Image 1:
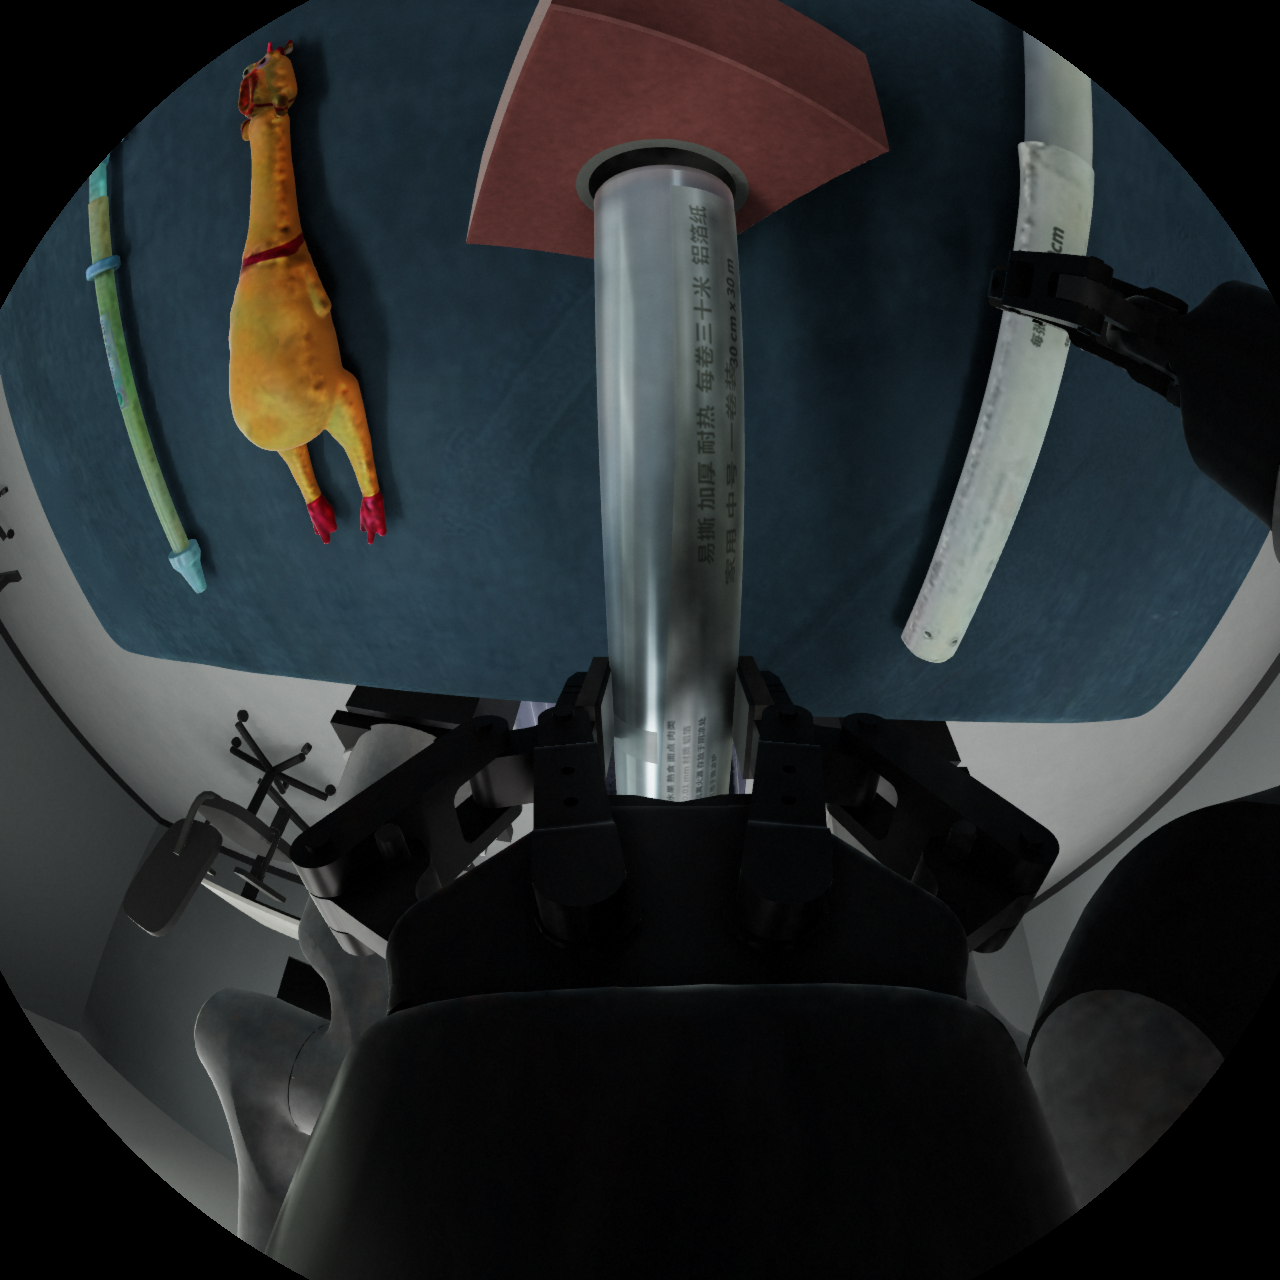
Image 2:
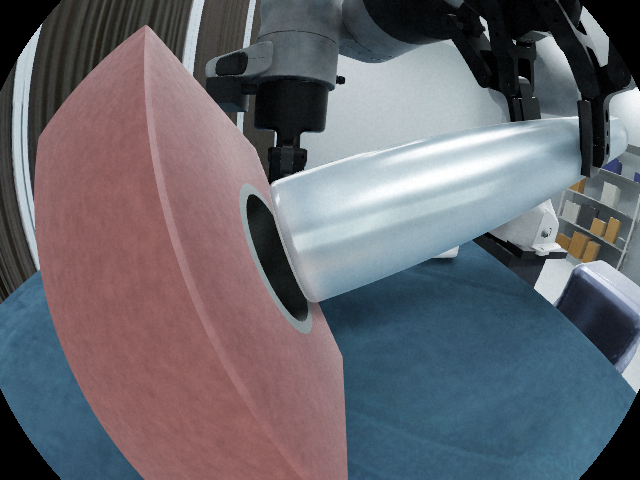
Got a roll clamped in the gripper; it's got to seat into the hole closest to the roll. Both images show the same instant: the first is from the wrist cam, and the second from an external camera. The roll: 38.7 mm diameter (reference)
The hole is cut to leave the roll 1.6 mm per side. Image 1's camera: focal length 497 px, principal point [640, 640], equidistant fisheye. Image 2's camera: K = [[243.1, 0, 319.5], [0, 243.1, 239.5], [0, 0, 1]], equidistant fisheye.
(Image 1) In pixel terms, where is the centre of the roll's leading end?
[663, 194]
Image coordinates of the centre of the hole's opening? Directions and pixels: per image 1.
[662, 189]
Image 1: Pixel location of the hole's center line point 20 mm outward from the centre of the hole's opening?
[660, 242]
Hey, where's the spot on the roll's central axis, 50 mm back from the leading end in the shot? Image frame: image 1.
[669, 351]
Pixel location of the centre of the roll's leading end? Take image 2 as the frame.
[288, 244]
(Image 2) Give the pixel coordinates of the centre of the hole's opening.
[280, 256]
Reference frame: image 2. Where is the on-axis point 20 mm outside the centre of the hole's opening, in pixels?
[340, 231]
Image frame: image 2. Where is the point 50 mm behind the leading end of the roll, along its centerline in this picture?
[431, 195]
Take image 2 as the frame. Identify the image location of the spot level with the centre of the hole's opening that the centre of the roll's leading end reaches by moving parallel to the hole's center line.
[276, 249]
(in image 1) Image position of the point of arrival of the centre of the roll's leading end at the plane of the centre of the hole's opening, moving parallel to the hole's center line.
[663, 185]
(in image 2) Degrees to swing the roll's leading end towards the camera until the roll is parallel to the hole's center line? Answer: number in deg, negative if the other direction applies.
-6
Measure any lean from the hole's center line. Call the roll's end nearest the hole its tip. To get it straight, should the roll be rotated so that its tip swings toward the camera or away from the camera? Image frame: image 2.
Away from the camera
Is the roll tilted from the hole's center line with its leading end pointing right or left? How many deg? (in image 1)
Left, 4°
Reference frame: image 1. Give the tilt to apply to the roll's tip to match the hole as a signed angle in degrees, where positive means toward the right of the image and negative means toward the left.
+4°
